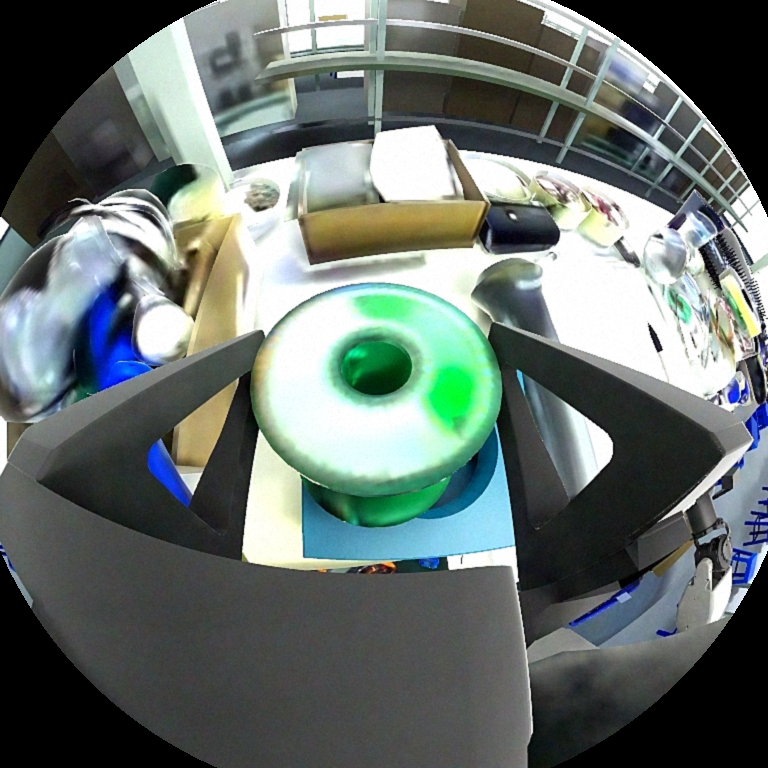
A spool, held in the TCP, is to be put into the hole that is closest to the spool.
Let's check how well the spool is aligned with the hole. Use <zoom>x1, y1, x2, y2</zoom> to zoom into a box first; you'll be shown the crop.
<zoom>220, 180, 610, 570</zoom>
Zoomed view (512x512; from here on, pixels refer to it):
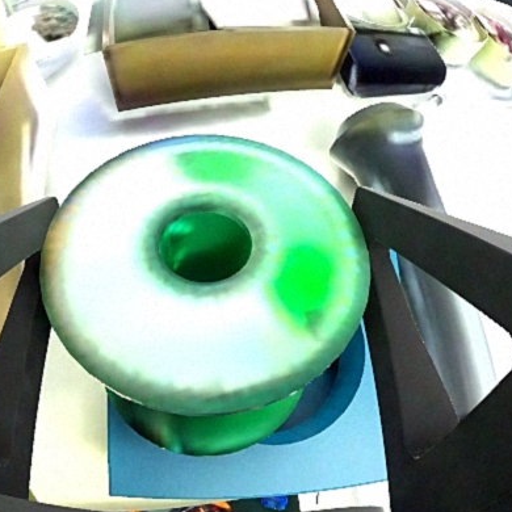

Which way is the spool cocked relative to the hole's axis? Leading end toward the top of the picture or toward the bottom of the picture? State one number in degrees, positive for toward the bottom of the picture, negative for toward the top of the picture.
16

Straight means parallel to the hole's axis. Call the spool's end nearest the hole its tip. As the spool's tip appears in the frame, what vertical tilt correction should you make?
Tip tilted up

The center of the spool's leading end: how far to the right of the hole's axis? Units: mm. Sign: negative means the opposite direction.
-31.7

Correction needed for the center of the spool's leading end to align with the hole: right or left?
right

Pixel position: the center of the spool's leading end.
(204, 352)

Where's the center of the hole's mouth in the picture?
(278, 351)

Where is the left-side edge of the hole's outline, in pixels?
(183, 351)

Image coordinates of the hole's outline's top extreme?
(275, 260)

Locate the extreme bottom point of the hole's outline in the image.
(279, 445)

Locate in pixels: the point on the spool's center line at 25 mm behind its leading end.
(204, 326)

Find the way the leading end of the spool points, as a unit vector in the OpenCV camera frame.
[-0.03, 0.54, 0.84]

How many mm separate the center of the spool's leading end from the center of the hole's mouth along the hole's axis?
Unclear when looking along the axis: about 10 to 27 mm. A side view would help.

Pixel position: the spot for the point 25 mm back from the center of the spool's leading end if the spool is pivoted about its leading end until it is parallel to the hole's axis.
(205, 347)

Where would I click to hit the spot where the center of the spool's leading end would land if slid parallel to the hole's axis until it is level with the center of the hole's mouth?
(204, 354)
